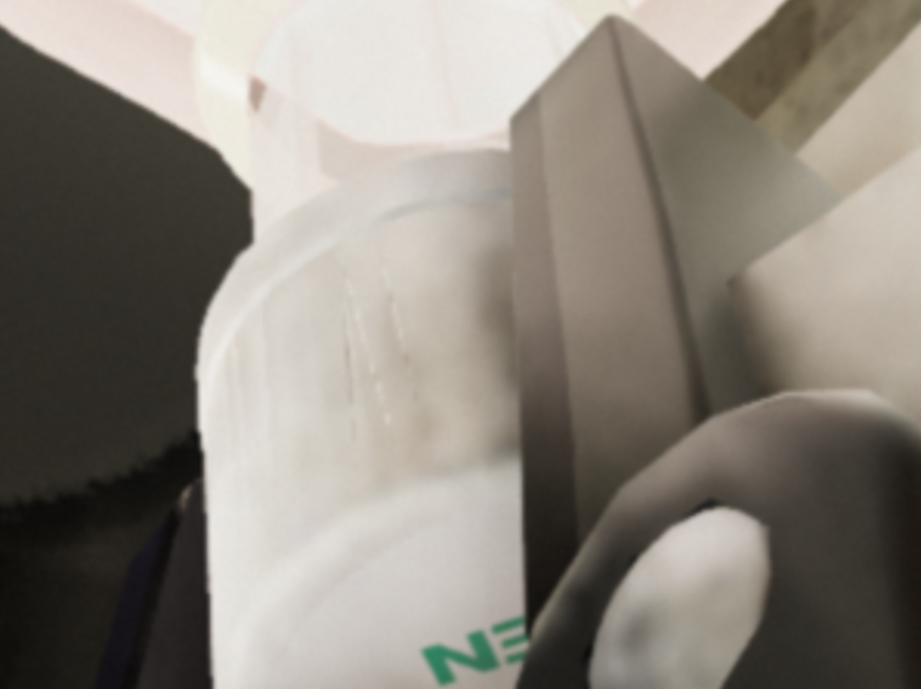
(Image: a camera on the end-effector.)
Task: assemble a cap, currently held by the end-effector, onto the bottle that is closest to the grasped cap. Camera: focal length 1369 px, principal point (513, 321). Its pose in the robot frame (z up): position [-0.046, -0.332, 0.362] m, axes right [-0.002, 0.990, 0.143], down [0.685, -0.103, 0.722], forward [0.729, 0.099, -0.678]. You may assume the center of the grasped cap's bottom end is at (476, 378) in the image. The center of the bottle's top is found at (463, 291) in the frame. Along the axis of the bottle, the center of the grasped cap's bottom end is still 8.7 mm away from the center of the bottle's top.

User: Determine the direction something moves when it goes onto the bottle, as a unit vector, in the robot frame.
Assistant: [0.00, 0.00, -1.00]
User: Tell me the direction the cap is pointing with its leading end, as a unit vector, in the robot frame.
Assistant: [0.16, -0.02, -0.99]
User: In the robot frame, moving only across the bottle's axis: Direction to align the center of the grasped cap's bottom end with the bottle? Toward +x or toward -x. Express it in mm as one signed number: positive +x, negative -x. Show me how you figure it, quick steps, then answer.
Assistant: Move to the right ≈ 0.1 mm, along [-0.09, 1.00, 0.00]
Move away from the viewer ≈ 1.7 mm, along [1.00, 0.09, 0.00]
x: 0.1 × -0.09 + 1.7 × 1.0 = 1.7 mm
So: 1.7
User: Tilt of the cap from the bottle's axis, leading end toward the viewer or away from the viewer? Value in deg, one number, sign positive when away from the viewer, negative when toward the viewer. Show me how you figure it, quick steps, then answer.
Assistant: Leading end at (476, 378)
10 mm back along its center line: (502, 502)
If it were straight, that would be at (500, 522)
The difference has a component of 17.6 px toward the viewer
At about 11.16 px/mm, that's 17.6 / 11.16 = 1.6 mm
Its tail end leans asin(1.6 / 10) = 9° that way, so its leading end points away from the viewer
So: 9
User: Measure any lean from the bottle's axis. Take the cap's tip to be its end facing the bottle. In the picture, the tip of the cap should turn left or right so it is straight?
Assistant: right
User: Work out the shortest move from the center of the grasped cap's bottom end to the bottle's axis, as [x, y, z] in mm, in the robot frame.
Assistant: [1.7, 0.2, 0.0]
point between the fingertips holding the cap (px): (498, 401)
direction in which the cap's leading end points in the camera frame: [-0.16, -0.60, 0.78]
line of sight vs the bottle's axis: 46 deg
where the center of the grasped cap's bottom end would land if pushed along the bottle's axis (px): (458, 272)
